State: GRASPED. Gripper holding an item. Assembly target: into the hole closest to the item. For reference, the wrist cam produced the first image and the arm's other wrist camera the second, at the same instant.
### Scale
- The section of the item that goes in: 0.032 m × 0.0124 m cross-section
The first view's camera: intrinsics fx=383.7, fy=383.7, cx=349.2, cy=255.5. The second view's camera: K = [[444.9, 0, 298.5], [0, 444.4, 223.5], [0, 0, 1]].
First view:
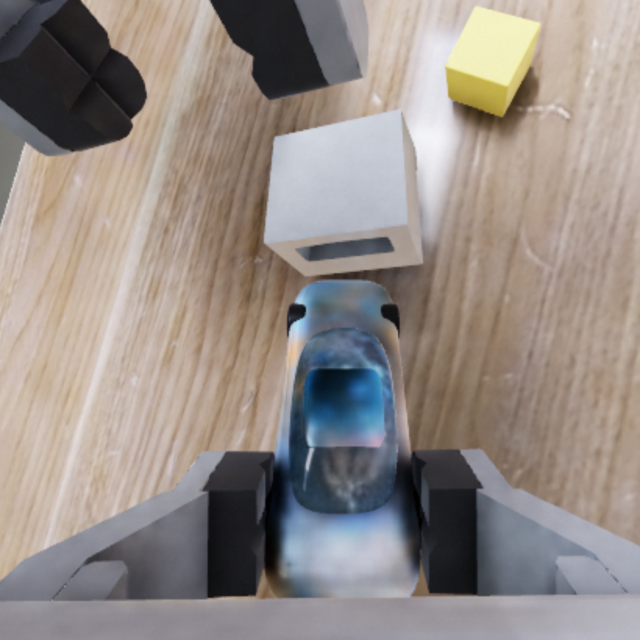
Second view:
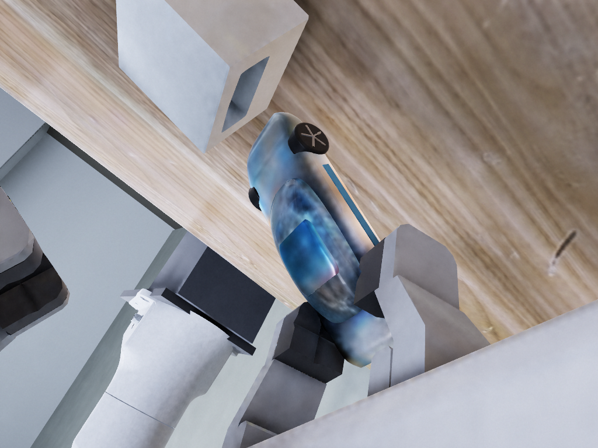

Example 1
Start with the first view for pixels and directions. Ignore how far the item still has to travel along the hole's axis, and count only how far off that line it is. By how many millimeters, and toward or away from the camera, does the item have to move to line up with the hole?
4.4 mm away from the camera.
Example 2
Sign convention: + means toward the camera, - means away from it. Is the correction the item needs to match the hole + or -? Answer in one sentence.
The correction is -.
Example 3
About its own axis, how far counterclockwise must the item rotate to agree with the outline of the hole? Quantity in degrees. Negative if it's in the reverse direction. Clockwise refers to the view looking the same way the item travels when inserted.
18.0
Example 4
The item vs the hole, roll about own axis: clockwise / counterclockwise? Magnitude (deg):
18.0° clockwise
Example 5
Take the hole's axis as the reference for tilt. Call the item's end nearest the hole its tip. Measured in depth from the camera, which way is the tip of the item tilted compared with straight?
Away from the camera
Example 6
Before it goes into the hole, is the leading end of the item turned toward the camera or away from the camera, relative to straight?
away
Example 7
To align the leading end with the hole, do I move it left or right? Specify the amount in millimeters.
0.2 mm right
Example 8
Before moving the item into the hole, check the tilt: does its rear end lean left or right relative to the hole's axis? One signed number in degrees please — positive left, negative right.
-0.4
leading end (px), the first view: [343, 281]
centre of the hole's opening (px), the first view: [344, 249]
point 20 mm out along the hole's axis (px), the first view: [343, 306]
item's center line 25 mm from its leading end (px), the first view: [343, 351]
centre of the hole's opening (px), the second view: [242, 97]
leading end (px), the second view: [262, 131]
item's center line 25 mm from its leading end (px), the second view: [300, 195]
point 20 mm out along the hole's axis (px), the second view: [285, 141]
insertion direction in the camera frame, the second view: [-0.70, -0.72, 0.02]
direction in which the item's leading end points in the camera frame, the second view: [-0.48, -0.83, 0.28]
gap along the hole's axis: 13.0 mm
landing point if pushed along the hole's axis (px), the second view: [234, 101]
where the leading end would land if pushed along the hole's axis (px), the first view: [344, 244]
